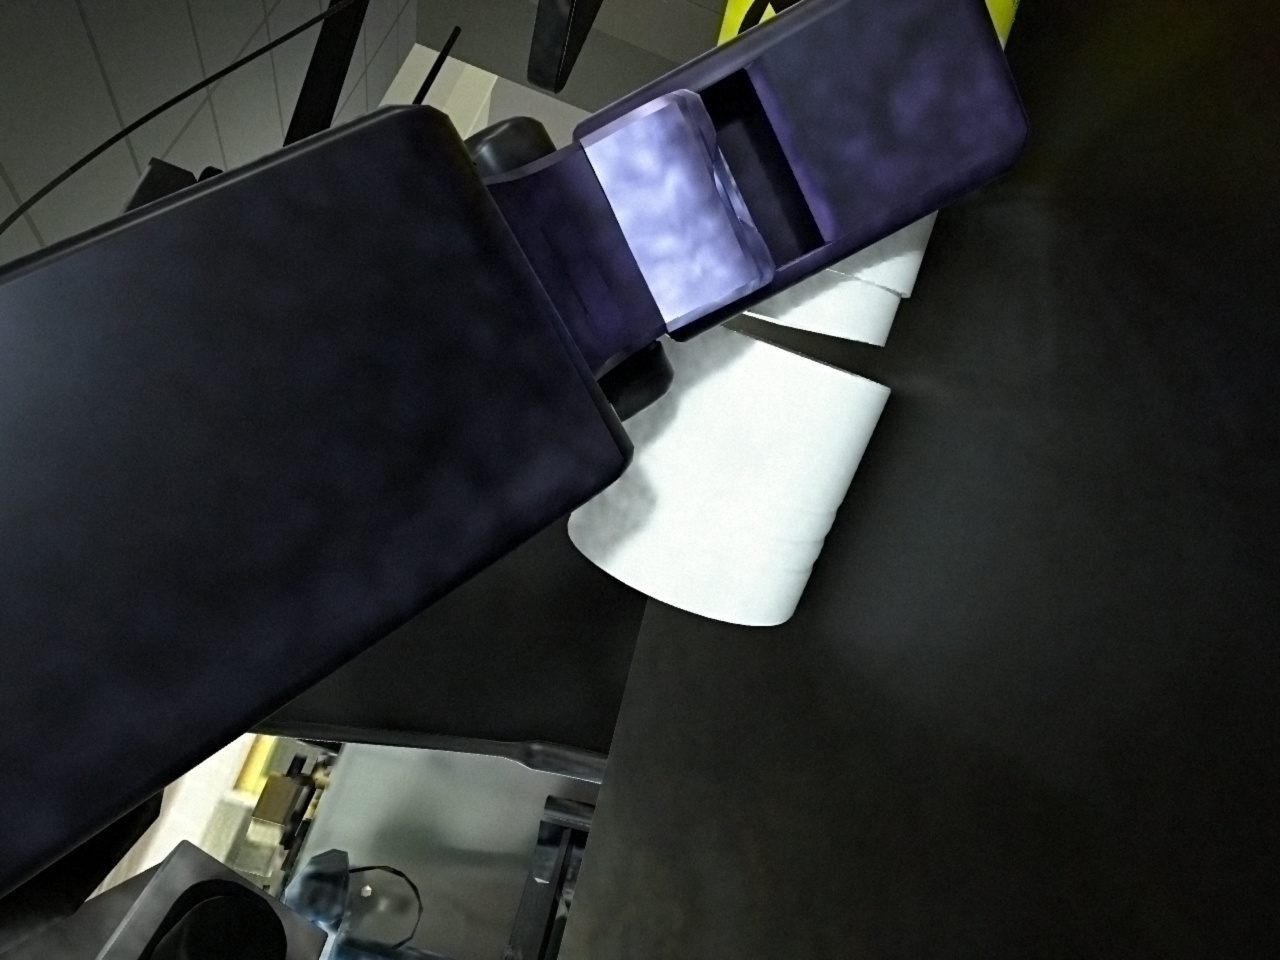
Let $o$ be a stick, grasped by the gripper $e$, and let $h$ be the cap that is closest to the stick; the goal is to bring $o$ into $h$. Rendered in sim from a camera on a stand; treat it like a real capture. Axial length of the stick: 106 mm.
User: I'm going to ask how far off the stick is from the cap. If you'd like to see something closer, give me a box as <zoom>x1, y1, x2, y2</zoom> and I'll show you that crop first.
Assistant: <zoom>590, 130, 980, 520</zoom>
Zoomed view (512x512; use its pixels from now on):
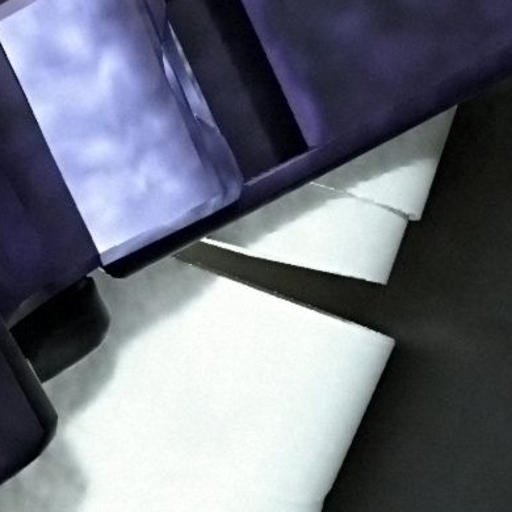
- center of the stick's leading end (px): (248,255)
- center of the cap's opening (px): (234,278)
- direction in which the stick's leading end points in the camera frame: [-0.24, 0.95, 0.22]
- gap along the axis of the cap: 0.0024 m
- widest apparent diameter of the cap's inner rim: 313 px
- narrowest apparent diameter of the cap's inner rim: 5 px
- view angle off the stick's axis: 90°
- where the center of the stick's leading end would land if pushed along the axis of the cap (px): (238,280)
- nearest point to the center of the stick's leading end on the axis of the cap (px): (244,253)
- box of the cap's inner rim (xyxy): [90, 224, 382, 335]

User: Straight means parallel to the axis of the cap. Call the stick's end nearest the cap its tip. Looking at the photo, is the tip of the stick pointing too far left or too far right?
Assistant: It's pointing too far right.

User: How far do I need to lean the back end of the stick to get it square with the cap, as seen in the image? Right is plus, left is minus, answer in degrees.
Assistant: 6°
